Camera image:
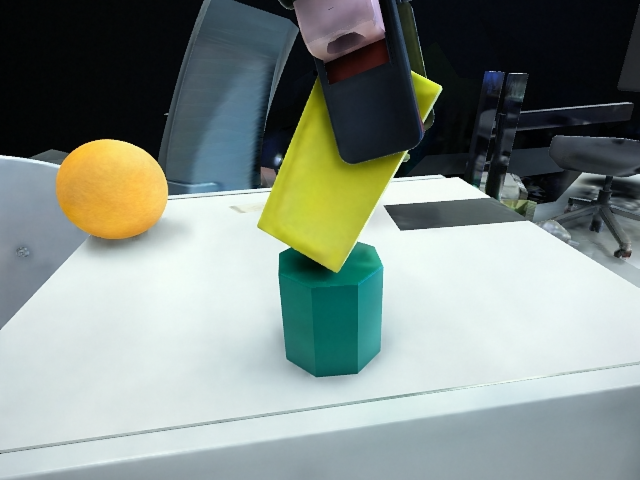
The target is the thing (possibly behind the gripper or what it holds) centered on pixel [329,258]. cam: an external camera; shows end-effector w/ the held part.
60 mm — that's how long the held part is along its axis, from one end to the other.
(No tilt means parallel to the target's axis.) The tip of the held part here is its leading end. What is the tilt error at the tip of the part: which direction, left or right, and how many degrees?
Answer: Left, 25.8°
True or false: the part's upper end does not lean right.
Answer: false
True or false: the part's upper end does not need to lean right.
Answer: true
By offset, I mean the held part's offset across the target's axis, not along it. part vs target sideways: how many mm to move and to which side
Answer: 6.3 mm, right
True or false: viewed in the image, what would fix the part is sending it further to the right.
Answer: True
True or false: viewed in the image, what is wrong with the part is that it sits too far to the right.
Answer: False
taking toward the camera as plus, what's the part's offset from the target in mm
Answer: +3.4 mm
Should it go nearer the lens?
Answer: No
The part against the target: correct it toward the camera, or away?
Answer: away
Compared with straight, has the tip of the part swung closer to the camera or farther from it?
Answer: farther
